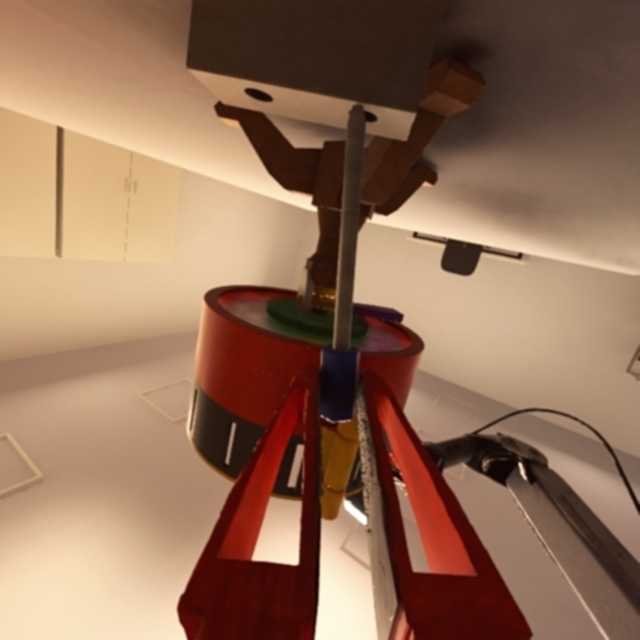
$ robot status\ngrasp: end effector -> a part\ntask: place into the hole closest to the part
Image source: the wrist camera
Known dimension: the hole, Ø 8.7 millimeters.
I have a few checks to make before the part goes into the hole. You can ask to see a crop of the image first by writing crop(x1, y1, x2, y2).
crop(270, 50, 460, 240)
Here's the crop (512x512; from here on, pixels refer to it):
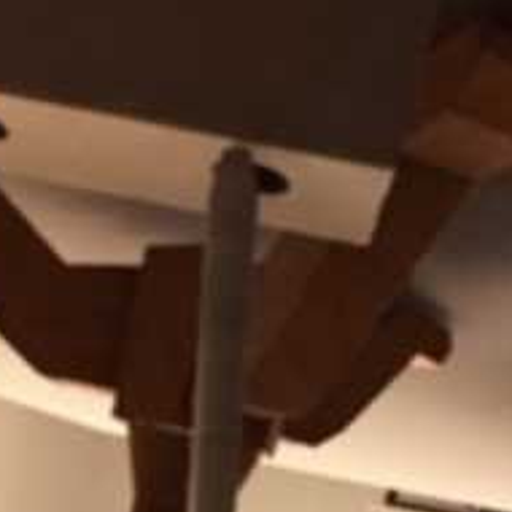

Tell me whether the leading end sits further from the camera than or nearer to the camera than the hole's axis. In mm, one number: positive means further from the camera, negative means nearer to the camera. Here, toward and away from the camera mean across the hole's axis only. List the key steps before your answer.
Leading end at (236, 152), hole at (250, 178)
Gap along the axis ≈ 1.2 mm
Pushed straight in, it lands at (239, 139)
Its miss has a component of 35.1 px nearer to the camera
Scale that way ≈ 3.84 px/mm
Offset = 35.1 / 3.84 = 9.1 mm
Answer: -9.1

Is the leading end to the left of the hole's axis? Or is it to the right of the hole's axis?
Left
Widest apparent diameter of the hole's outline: 82 px
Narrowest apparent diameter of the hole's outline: 30 px
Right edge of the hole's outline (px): (290, 188)
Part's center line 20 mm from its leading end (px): (221, 372)
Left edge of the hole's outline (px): (211, 168)
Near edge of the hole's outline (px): (254, 162)
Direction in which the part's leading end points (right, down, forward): [0.05, -0.98, -0.21]
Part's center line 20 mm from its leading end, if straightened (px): (187, 368)
